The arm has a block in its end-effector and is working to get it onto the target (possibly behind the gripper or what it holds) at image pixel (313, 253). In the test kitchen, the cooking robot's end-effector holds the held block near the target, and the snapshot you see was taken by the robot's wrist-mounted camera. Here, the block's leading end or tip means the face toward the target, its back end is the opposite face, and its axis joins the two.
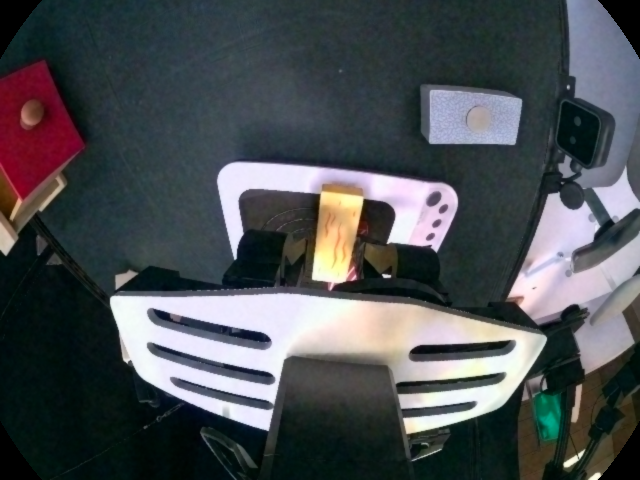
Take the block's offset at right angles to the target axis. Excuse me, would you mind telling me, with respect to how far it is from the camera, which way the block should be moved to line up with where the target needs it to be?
Farther from the camera
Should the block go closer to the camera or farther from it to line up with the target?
Farther
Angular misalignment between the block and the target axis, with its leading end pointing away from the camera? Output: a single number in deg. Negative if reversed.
5
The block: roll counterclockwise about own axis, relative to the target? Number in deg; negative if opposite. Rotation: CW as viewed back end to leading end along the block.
0
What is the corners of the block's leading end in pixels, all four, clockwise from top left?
(321, 182), (363, 187), (345, 273), (313, 269)
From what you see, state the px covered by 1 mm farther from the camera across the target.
0.8
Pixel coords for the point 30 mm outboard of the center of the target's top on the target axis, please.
(309, 282)
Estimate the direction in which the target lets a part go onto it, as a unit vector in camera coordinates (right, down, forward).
[0.07, -0.69, 0.72]
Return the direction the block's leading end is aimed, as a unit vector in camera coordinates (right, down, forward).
[0.08, -0.63, 0.77]
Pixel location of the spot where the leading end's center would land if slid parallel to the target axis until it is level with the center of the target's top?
(335, 223)
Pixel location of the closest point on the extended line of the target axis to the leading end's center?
(312, 264)
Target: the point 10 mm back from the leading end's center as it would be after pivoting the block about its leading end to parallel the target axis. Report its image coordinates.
(334, 244)
